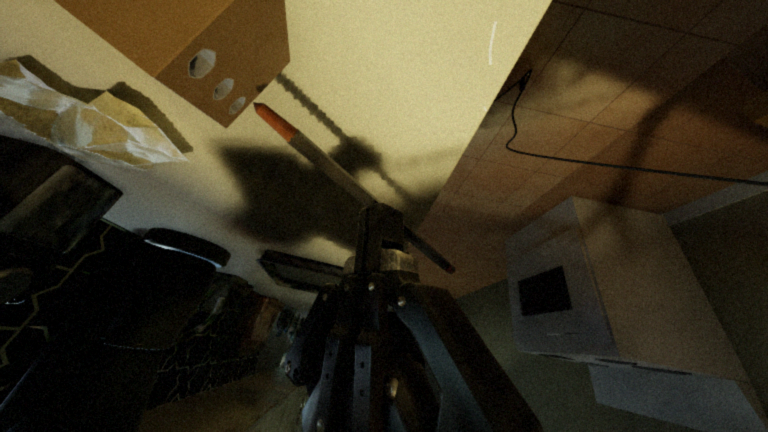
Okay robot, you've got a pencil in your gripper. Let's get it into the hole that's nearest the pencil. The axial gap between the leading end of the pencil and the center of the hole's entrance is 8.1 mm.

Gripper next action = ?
Tilt the pencil's rear end 13 deg toward the camera, pivoting on its leading end. Shift the pencil 3.5 mm down in the image and 3.8 mm toward the camera. Then guide it straight in.
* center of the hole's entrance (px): (223, 89)
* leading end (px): (252, 102)
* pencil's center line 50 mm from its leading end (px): (345, 180)
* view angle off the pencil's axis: 86 deg
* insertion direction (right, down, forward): [-0.71, -0.62, -0.35]
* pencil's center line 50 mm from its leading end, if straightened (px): (348, 185)
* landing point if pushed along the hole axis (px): (233, 85)
